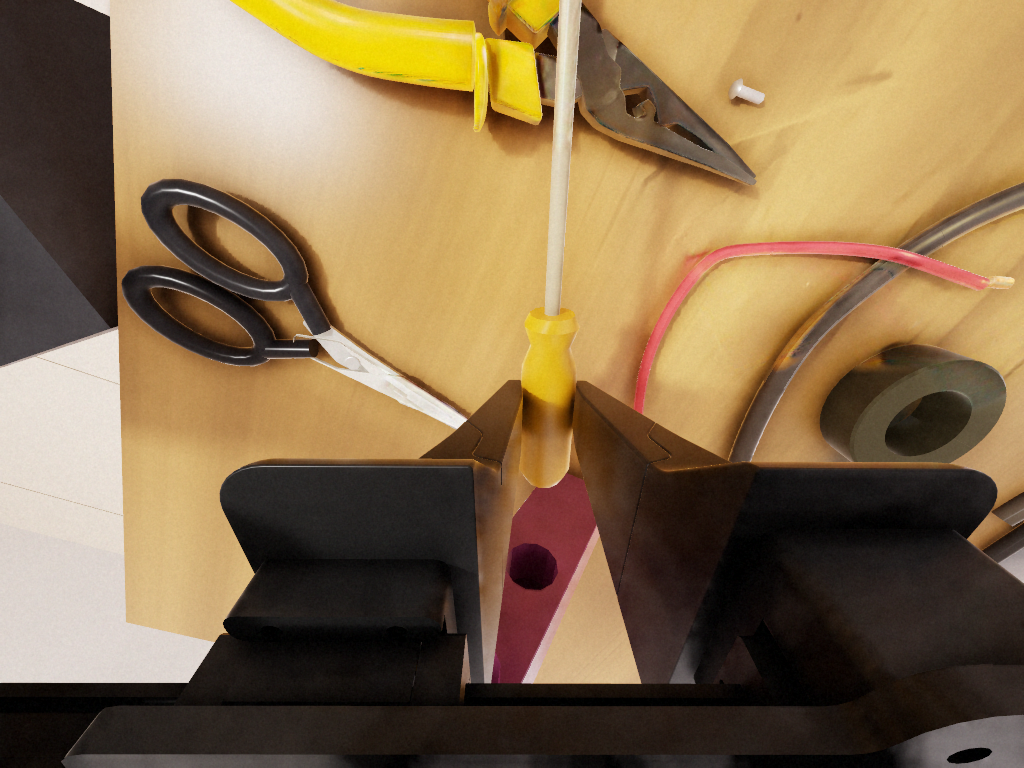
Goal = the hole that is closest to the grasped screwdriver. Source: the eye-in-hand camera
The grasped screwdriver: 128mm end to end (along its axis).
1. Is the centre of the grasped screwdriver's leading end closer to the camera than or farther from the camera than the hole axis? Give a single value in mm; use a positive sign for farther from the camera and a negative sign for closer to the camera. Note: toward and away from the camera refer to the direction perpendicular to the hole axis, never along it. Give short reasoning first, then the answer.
Leading end at (542, 477), hole at (531, 565)
Gap along the axis ≈ 34.3 mm
Pushed straight in, it lands at (531, 546)
Its miss has a component of 17.7 px farther from the camera
Scale that way ≈ 2.29 px/mm
Offset = 17.7 / 2.29 = 7.7 mm
Final answer: 7.7
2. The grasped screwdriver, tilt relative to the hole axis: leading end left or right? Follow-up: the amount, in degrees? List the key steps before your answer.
Leading end at (542, 477)
50 mm back along its center line: (550, 341)
If it were straight, that would be at (564, 339)
The difference has a component of 13.2 px left
At about 3.63 px/mm, that's 13.2 / 3.63 = 3.6 mm
Its back end leans asin(3.6 / 50) = 4° that way, so its leading end points right
Final answer: 4 degrees right
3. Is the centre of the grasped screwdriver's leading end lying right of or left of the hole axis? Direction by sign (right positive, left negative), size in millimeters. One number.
-1.2
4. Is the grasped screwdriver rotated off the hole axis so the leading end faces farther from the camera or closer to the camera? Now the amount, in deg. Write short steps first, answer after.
Leading end at (542, 477)
50 mm back along its center line: (550, 341)
If it were straight, that would be at (564, 339)
The difference has a component of 3.9 px closer to the camera
At about 1.19 px/mm, that's 3.9 / 1.19 = 3.3 mm
Its back end leans asin(3.3 / 50) = 4° that way, so its leading end points farther from the camera
Final answer: 4 degrees farther
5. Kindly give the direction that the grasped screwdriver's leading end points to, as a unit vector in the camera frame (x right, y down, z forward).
[0.00, 0.87, 0.49]
